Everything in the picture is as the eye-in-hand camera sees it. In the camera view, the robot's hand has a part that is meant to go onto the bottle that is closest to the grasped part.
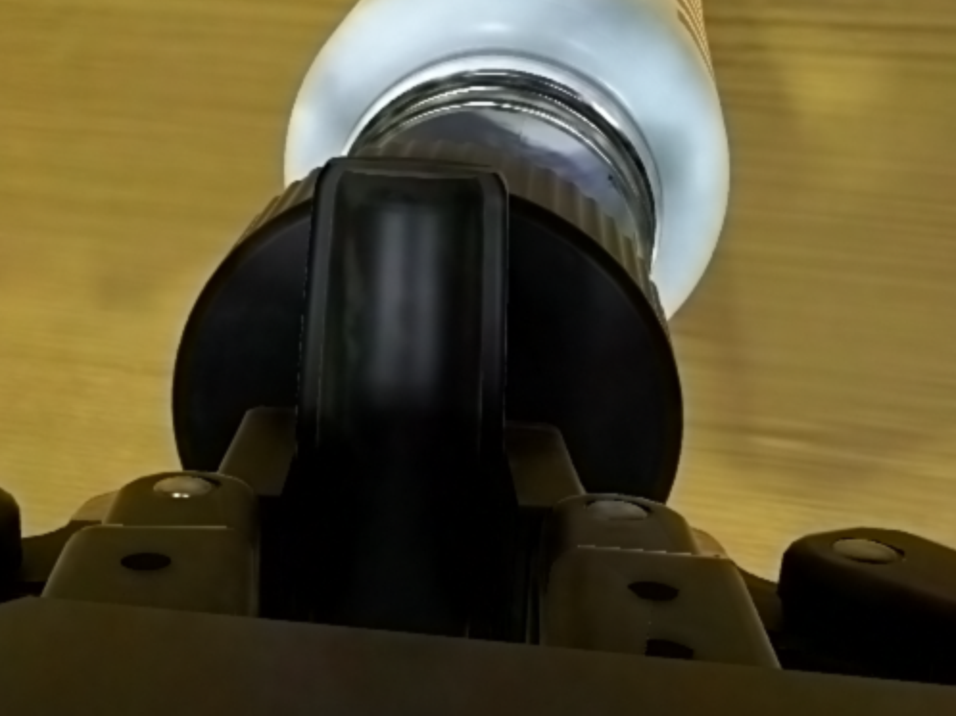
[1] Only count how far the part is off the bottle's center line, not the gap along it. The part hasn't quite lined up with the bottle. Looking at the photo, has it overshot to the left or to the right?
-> It has overshot to the left.

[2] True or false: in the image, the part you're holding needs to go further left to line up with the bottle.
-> False

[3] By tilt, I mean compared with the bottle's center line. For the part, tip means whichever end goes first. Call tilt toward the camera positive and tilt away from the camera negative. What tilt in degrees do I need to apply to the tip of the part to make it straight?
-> +5°

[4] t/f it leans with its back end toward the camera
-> true

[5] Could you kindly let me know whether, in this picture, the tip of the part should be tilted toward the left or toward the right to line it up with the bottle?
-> The tip should be tilted toward the right.

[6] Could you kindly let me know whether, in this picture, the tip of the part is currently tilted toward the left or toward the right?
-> The tip is tilted toward the left.

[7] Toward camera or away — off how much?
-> 3 mm toward the camera.

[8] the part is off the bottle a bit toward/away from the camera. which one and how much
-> toward, 3 mm

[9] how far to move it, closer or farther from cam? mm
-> farther, 3 mm
